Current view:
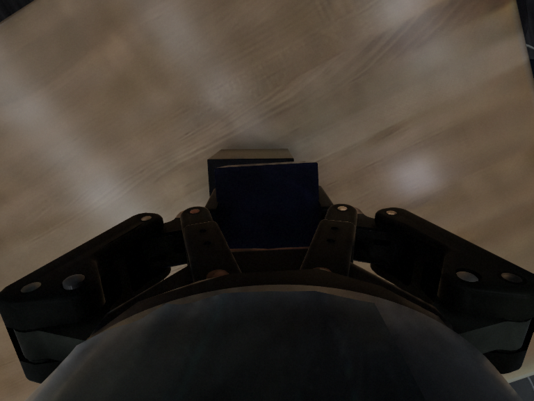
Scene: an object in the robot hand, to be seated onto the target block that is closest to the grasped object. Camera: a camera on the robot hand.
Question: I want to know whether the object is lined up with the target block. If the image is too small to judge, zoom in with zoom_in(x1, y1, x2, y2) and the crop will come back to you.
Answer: zoom_in(190, 60, 400, 270)
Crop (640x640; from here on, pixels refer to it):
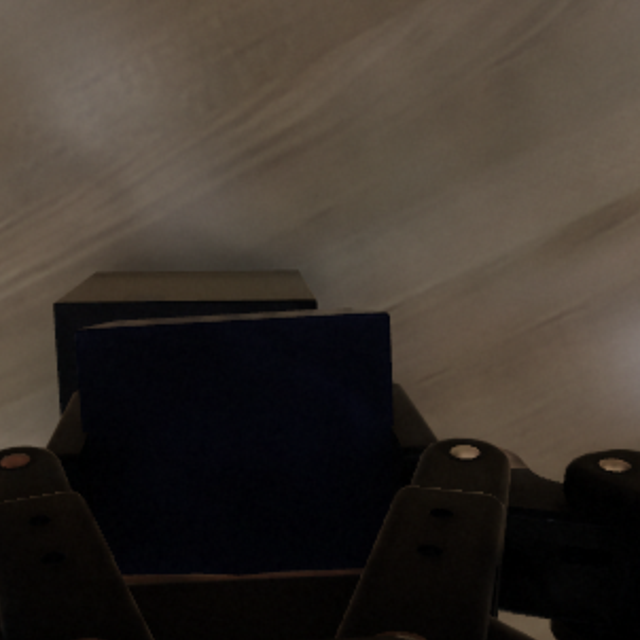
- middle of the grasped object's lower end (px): (238, 429)
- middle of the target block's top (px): (188, 428)
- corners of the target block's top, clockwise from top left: (50, 301), (318, 298), (315, 545), (68, 547)
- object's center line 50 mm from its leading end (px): (239, 477)
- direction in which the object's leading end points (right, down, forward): [0.00, -0.15, 0.99]
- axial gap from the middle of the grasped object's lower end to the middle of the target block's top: 37 mm
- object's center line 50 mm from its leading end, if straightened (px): (237, 516)
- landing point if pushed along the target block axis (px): (239, 389)

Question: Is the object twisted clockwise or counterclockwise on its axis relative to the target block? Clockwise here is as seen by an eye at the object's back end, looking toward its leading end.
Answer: counterclockwise

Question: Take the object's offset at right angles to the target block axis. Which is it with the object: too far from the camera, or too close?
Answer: Too close to the camera, 12 mm.

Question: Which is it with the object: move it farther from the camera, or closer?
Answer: Move it farther from the camera, 12 mm.

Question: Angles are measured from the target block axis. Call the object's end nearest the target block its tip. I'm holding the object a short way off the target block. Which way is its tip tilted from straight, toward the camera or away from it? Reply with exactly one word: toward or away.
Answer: away

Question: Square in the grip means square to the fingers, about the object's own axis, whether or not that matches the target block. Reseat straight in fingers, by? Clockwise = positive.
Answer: +2°

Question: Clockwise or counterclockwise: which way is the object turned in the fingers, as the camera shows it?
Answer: counterclockwise
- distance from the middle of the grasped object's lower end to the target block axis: 17 mm
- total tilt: 8 deg
